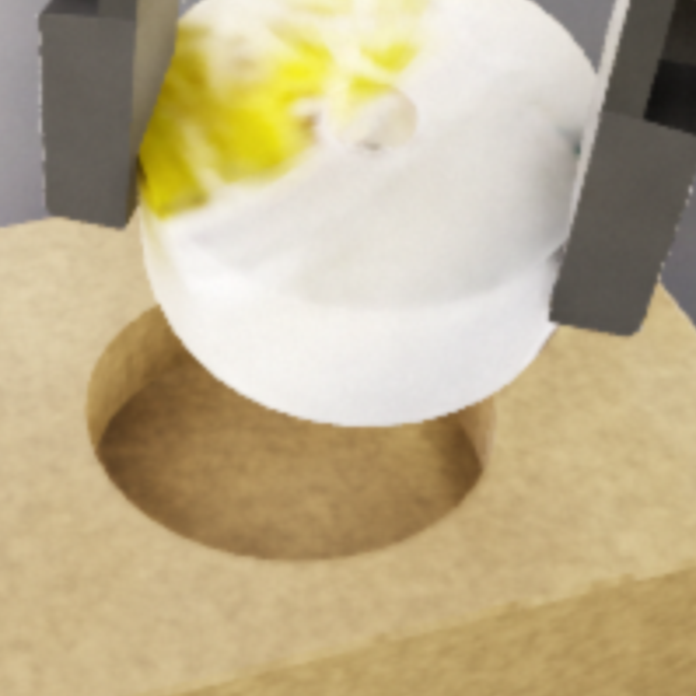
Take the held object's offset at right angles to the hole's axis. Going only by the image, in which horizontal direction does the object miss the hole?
Rightward

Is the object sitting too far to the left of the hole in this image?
No

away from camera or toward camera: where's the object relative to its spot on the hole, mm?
away from camera, 2.3 mm

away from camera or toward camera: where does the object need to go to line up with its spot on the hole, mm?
toward camera, 2.3 mm

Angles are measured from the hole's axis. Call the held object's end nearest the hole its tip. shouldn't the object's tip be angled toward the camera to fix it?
yes
